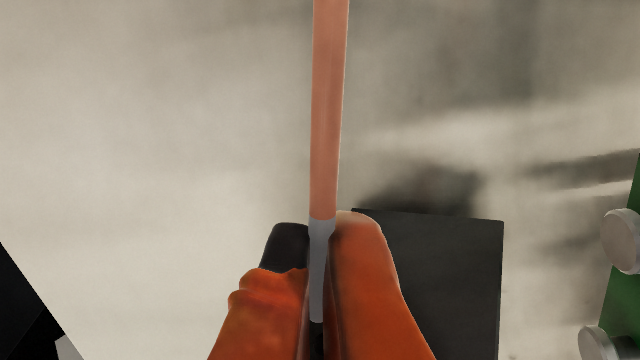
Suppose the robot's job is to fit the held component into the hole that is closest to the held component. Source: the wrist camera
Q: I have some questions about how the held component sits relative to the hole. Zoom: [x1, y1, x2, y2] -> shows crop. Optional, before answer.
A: [240, 200, 400, 360]
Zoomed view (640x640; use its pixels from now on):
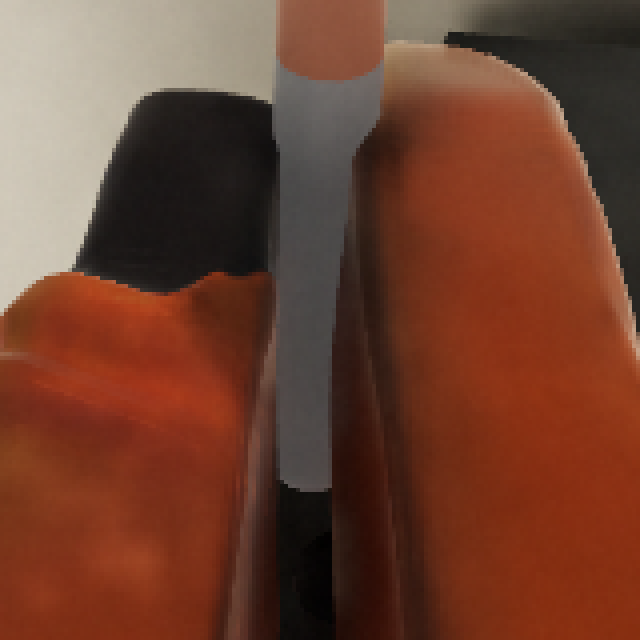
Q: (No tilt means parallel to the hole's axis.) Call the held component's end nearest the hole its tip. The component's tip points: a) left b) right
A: a
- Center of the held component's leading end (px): [311, 470]
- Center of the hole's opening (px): [347, 573]
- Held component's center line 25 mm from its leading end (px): [329, 54]
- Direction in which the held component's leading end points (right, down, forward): [-0.03, 0.86, 0.51]
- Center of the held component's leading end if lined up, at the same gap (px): [321, 468]
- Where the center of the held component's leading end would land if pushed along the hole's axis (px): [338, 575]
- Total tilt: 12 degrees
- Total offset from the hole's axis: 0 mm
